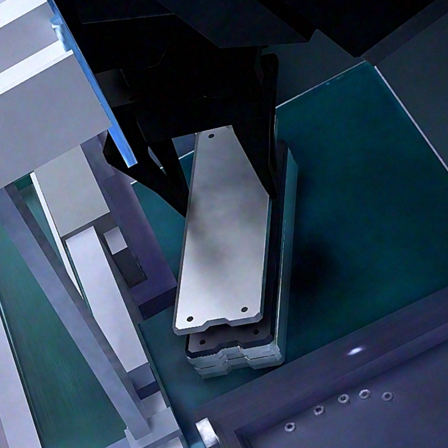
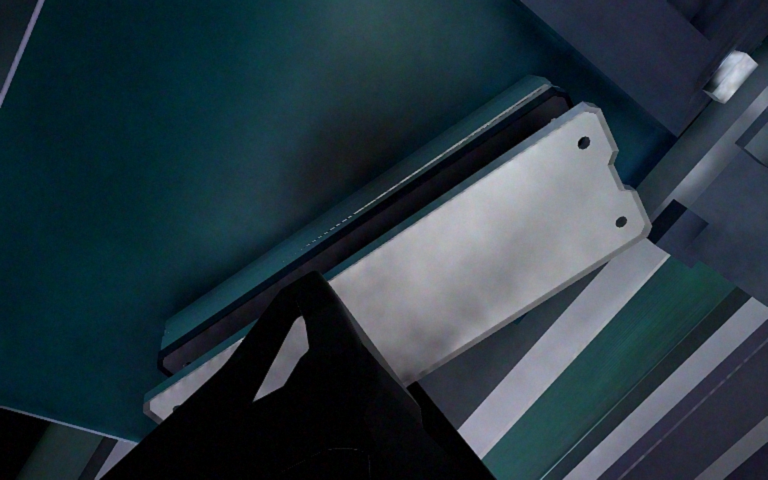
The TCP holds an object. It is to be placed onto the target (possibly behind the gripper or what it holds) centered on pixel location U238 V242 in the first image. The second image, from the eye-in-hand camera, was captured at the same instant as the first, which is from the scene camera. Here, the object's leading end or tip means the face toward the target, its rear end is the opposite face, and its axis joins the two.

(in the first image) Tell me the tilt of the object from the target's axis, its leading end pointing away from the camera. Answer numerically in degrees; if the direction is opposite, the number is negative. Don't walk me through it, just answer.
+1.5
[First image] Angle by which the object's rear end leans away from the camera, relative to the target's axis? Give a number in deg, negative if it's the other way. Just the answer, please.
-1.5
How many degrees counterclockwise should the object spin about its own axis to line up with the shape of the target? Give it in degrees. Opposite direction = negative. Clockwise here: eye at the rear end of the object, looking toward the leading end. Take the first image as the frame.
+0.4
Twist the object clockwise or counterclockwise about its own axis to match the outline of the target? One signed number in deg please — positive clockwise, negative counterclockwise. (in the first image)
-0.4
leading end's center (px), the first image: (228, 221)
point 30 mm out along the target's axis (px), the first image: (220, 207)
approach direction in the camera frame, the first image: [0.39, 0.67, 0.64]
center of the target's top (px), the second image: (387, 283)
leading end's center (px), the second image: (396, 311)
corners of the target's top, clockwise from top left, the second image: (150, 362), (564, 83), (620, 205), (248, 439)
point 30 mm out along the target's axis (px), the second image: (404, 336)
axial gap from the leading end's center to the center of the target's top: 18 mm
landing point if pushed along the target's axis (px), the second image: (386, 281)
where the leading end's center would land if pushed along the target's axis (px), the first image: (239, 242)
